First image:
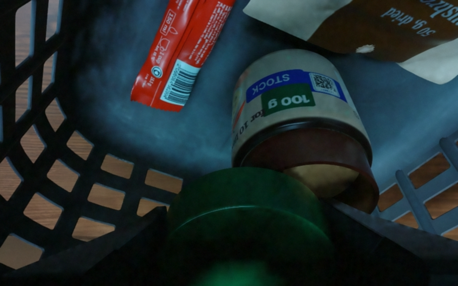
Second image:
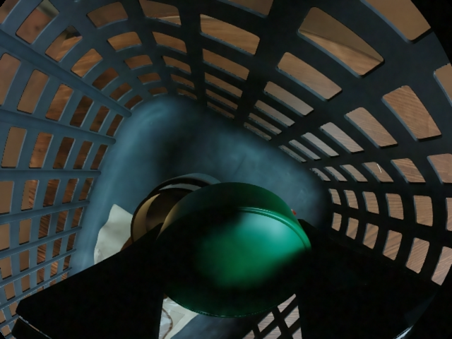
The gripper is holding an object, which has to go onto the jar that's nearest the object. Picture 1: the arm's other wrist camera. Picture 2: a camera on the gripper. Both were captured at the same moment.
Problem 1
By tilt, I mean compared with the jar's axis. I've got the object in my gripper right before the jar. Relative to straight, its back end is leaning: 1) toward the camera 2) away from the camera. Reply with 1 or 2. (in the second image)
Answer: 2
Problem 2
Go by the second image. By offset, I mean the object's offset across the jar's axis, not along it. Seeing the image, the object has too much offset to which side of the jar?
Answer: The right
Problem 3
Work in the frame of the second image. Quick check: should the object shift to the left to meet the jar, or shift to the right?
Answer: It should shift to the left.
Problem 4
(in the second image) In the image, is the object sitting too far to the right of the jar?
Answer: Yes
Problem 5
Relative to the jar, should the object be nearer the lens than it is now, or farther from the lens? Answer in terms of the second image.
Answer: Farther
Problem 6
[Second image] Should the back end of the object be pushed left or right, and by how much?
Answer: Left, 3°
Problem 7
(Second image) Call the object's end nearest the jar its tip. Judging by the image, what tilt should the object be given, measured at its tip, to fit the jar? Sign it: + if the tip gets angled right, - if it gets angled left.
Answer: 3°
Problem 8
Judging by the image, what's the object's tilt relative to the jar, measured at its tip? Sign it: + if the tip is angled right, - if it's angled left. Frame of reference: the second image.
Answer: -3°
